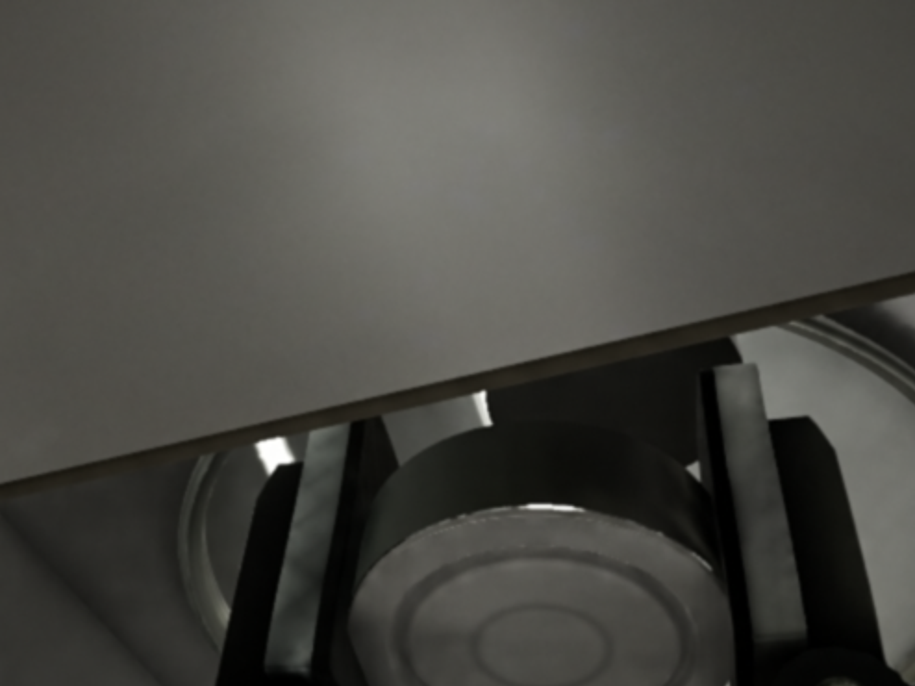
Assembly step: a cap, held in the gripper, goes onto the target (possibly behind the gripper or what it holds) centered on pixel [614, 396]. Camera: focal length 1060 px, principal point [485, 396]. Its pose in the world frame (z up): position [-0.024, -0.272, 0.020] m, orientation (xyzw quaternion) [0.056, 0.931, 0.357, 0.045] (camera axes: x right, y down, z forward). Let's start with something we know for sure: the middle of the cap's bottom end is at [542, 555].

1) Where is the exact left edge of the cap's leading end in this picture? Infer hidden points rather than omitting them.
[365, 558]
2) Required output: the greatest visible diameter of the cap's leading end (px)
362 px
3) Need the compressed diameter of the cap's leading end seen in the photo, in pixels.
243 px
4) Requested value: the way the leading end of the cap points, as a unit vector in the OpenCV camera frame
[0.05, -0.64, 0.77]
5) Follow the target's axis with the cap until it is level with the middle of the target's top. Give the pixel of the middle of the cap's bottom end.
[543, 306]
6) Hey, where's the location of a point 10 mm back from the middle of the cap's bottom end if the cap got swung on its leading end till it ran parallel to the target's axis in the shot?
[542, 630]
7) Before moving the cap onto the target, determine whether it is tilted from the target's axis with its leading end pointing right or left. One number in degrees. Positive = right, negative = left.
0
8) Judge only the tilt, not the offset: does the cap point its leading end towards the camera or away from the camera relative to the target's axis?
away
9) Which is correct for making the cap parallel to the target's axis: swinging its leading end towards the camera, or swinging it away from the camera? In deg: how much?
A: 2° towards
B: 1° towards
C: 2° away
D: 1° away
A
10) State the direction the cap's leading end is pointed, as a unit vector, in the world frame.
[-0.01, 0.04, -1.00]
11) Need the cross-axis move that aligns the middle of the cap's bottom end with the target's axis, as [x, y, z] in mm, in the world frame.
[-9.0, 18.5, 0.0]
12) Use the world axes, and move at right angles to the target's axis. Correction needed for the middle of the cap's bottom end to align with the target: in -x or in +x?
-x
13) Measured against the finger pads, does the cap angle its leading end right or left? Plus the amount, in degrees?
0°
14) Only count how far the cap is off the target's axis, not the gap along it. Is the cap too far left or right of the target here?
left
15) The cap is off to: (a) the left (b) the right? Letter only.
a
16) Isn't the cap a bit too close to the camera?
Yes
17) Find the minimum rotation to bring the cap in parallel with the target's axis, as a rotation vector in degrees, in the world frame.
[-2, 0, 0]
